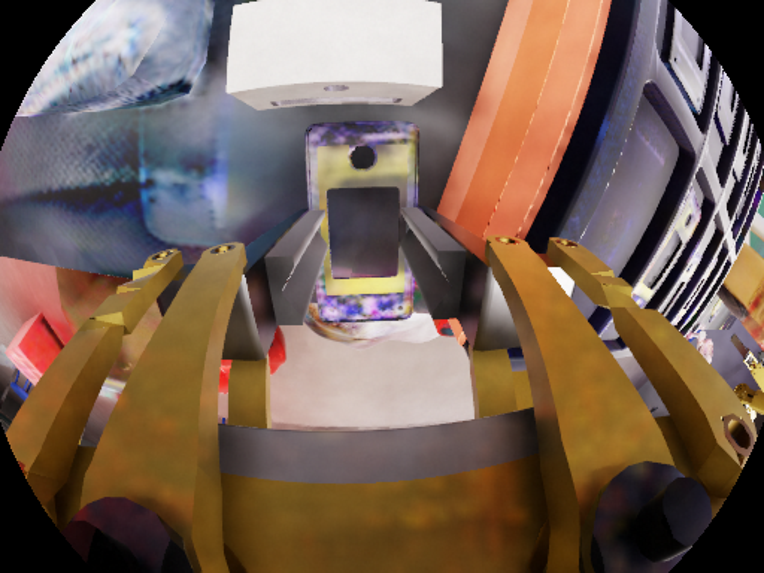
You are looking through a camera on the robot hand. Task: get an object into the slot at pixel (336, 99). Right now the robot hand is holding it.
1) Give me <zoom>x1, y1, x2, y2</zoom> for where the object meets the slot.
<zoom>130, 40, 510, 420</zoom>
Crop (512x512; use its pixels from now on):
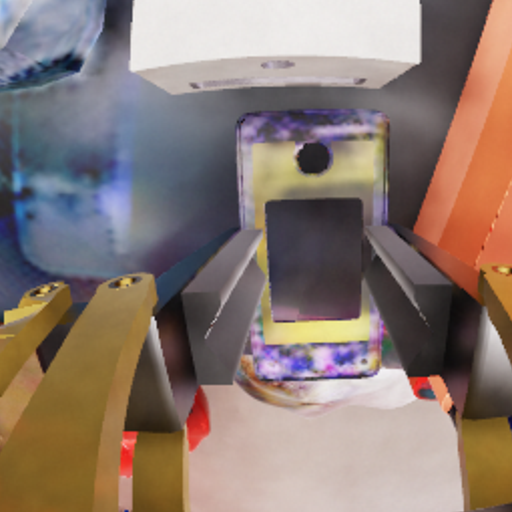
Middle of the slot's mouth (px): (277, 79)
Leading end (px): (312, 110)
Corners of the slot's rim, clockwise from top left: (194, 83), (361, 78), (355, 83), (199, 87)
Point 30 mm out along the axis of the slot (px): (278, 164)
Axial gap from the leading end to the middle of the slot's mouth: 11.0 mm
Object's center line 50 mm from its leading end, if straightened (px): (313, 250)
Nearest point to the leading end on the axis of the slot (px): (277, 110)
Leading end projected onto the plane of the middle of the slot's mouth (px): (312, 80)
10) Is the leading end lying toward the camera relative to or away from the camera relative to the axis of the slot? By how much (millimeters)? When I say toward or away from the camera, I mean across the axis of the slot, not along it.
Can't tell exactly from this view: probably between 1.0 mm toward and 13.0 mm away. I'd look again from closer, or from another side.
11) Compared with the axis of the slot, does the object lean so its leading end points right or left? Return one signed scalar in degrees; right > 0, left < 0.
-1
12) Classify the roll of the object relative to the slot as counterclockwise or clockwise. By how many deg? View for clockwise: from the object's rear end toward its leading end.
Counterclockwise, 5 degrees
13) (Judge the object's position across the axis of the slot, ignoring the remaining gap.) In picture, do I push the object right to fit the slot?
No
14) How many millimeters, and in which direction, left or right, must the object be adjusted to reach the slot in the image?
11.7 mm, left
